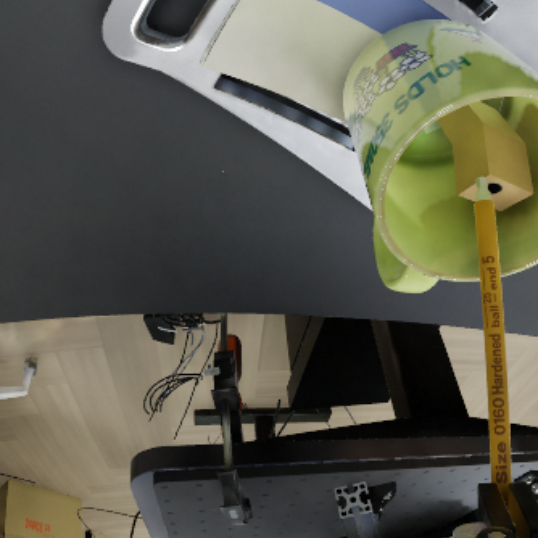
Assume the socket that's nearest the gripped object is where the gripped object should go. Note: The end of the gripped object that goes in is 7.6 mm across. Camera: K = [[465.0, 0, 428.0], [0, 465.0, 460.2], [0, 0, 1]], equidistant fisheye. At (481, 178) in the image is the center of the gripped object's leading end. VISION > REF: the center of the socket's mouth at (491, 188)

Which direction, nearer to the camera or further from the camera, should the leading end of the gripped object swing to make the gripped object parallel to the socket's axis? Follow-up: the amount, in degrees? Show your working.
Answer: If it were straight, the gripped object would be seen about 57° from end-on
It's seen about 62° from end-on
Its tail end leans 62 - 57 = 5° further from the camera, so its leading end points nearer to the camera
Final answer: 5 degrees further
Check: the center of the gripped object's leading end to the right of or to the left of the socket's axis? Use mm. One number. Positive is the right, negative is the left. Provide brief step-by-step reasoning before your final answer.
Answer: Leading end at (481, 178), socket at (491, 188)
Gap along the axis ≈ 1.9 mm
Pushed straight in, it lands at (481, 174)
Its miss has a component of 8.3 px to the left
Scale that way ≈ 2.52 px/mm
Offset = 8.3 / 2.52 = 3.3 mm
Final answer: -3.3
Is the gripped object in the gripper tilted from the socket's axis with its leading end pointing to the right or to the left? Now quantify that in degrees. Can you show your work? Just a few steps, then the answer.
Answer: Leading end at (481, 178)
50 mm back along its center line: (492, 299)
If it were straight, that would be at (493, 295)
The difference has a component of 1.2 px to the left
At about 2.79 px/mm, that's 1.2 / 2.79 = 0.4 mm
Its tail end leans asin(0.4 / 50) = 0° that way
Final answer: 0 degrees
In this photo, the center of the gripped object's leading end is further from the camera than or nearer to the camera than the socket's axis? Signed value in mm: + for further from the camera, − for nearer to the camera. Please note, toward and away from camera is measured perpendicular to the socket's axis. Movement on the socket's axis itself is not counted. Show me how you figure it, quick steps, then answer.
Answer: Leading end at (481, 178), socket at (491, 188)
Gap along the axis ≈ 1.9 mm
Pushed straight in, it lands at (481, 174)
Its miss has a component of 15.1 px nearer to the camera
Scale that way ≈ 1.3 px/mm
Offset = 15.1 / 1.3 = 11.6 mm
Final answer: -11.6
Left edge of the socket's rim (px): (480, 189)
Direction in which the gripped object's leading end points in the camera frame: [-0.06, -0.99, -0.12]
